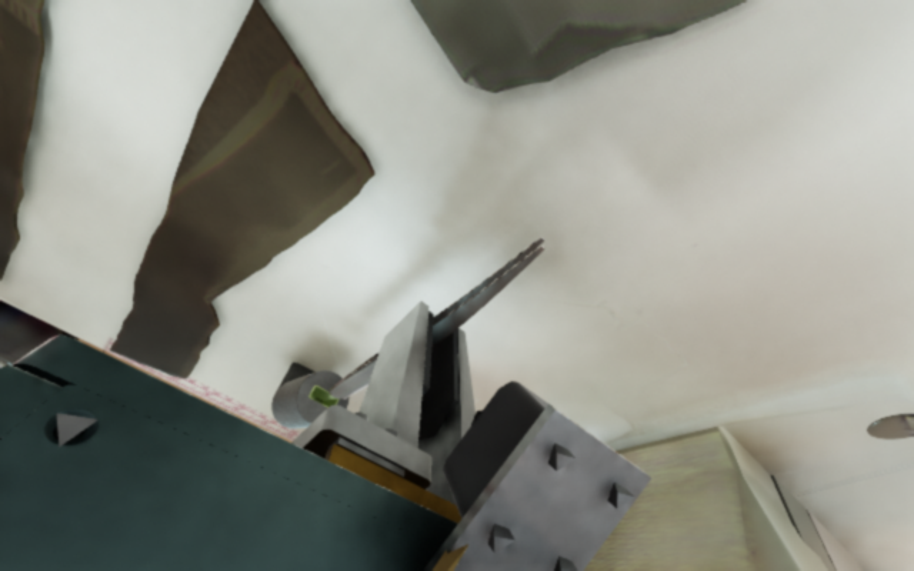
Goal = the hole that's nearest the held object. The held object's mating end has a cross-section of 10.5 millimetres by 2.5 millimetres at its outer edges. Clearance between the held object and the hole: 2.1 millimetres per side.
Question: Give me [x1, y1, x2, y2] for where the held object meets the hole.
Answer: [250, 330, 400, 480]
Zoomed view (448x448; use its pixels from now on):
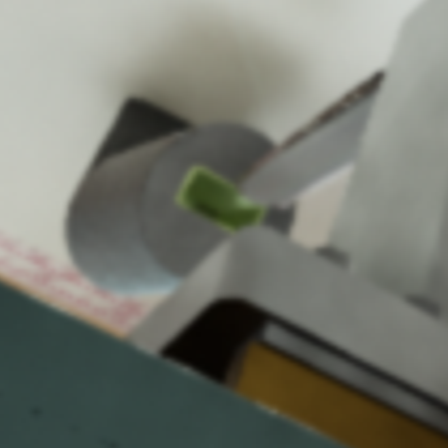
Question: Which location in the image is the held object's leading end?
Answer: (249, 200)
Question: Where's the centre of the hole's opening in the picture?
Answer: (222, 202)
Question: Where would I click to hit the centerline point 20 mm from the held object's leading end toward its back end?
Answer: (303, 162)
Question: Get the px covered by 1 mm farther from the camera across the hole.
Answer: 5.3
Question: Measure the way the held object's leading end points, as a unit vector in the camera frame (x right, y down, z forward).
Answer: [-0.65, 0.49, 0.59]
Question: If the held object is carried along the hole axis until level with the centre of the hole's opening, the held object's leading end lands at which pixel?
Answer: (221, 206)
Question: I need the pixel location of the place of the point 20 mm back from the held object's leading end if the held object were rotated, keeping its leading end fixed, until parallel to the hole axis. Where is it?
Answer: (298, 189)
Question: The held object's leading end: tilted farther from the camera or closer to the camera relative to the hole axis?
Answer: closer
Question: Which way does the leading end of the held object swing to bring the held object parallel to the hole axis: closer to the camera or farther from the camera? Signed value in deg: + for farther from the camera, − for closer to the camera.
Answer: 5
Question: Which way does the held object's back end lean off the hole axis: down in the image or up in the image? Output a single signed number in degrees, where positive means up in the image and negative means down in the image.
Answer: 12
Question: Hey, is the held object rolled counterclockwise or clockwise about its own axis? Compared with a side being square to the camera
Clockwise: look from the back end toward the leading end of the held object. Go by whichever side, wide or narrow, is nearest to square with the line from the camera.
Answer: counterclockwise
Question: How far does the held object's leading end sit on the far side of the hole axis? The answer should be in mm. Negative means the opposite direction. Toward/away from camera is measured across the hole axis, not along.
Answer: -0.2
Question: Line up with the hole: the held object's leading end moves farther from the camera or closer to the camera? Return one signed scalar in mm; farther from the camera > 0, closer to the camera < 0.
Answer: 0.2
